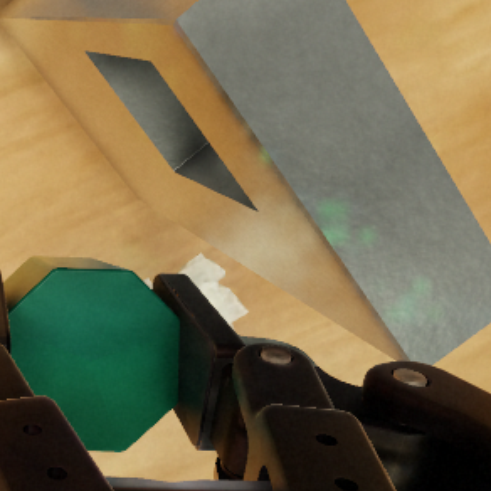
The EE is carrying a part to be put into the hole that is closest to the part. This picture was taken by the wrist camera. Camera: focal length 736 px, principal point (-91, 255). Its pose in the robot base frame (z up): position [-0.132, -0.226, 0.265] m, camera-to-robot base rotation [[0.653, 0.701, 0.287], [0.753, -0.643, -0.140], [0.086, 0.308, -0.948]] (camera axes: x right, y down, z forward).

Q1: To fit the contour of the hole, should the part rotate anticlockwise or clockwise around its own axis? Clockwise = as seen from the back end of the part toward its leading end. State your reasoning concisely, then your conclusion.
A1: Across its leading end, its midline runs from (106, 258) to (163, 317)
Matched to the hole, that would run from (109, 260) to (158, 314)
So it's rolled about 16° anticlockwise
Answer: clockwise
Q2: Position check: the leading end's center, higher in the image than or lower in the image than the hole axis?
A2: lower
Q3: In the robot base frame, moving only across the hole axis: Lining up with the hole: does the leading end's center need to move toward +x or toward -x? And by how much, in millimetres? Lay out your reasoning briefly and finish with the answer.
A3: Move toward the bottom of the picture ≈ -24.1 mm, along [0.90, 0.00, 0.43]
Move away from the viewer ≈ 3.7 mm, along [0.43, 0.00, -0.90]
x: -24.1 × 0.9 + 3.7 × 0.43 = -20.1 mm
Answer: -x, 20.1 mm
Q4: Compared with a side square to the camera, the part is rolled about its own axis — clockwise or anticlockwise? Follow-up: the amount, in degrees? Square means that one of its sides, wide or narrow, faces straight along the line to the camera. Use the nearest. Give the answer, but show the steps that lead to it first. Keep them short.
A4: Across its leading end, its midline runs from (106, 258) to (163, 317)
Square to the camera, that would run from (104, 258) to (165, 317)
So it's rolled about 15° clockwise
Answer: clockwise, 15 degrees
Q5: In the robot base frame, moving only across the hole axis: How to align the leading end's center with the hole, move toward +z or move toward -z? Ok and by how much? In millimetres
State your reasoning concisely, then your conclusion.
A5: Move toward the bottom of the picture ≈ -24.1 mm, along [0.90, 0.00, 0.43]
Move away from the viewer ≈ 3.7 mm, along [0.43, 0.00, -0.90]
z: -24.1 × 0.43 + 3.7 × -0.9 = -13.7 mm
Answer: -z, 13.7 mm
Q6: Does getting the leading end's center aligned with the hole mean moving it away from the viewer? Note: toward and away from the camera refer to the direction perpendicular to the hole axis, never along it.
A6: yes
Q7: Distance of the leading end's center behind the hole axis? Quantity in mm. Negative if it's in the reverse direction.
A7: -3.7
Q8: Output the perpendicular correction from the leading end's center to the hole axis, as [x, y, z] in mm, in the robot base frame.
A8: [-20.1, 0.0, -13.8]
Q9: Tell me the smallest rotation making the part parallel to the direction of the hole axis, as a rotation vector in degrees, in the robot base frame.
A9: [5, 0, -2]
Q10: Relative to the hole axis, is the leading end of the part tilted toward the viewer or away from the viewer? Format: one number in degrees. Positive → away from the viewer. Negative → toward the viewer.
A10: +3
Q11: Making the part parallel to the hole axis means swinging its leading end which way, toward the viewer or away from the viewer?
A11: toward
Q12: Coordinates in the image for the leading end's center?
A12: (134, 287)
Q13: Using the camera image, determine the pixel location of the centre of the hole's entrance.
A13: (164, 124)
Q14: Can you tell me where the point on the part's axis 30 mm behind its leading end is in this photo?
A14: (37, 378)
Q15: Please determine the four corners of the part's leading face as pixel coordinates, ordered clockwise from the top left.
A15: (88, 253), (128, 264), (192, 330), (139, 305)
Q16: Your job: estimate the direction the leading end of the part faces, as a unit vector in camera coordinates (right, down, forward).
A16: [0.72, -0.70, -0.07]
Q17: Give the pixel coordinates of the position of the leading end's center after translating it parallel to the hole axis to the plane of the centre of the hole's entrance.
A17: (241, 202)
